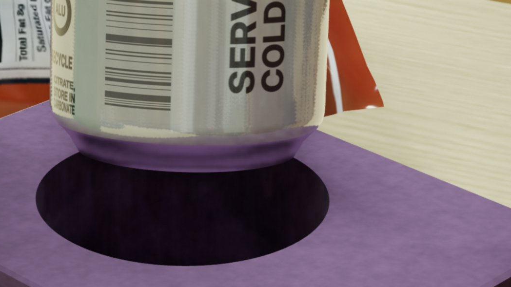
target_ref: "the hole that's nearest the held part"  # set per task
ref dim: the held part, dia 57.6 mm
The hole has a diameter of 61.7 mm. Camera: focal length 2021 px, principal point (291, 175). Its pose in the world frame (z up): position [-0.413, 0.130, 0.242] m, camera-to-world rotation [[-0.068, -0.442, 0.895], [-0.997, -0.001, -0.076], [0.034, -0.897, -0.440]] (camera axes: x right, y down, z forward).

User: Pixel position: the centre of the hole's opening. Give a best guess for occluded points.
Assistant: (183, 195)
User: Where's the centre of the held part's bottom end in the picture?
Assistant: (186, 150)
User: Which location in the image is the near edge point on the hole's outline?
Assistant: (182, 266)
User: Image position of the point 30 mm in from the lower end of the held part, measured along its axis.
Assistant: (190, 9)
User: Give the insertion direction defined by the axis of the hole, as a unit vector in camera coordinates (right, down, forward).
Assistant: [-0.03, 0.90, 0.44]
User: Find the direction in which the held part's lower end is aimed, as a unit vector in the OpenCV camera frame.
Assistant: [-0.04, 0.98, 0.21]
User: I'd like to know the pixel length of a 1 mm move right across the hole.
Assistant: 4.8
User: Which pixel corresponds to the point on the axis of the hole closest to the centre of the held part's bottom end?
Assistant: (183, 158)
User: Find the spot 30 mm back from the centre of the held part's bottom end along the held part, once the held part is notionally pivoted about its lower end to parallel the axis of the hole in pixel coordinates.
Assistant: (188, 18)
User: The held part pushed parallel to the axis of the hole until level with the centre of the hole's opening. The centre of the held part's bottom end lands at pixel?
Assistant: (186, 187)
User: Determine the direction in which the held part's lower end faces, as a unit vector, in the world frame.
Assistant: [-0.25, 0.02, -0.97]
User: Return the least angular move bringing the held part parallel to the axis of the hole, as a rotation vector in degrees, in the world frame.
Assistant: [-1, -14, 0]
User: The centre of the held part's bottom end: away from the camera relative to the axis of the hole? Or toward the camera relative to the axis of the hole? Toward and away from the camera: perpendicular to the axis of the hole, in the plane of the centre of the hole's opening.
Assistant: Away
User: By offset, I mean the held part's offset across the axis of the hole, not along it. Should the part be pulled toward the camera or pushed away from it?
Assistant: pulled
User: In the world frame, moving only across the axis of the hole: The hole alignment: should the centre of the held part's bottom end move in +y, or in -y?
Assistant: +y
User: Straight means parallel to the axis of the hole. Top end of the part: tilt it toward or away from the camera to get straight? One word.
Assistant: toward
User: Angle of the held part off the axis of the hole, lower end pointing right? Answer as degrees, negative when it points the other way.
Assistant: -1
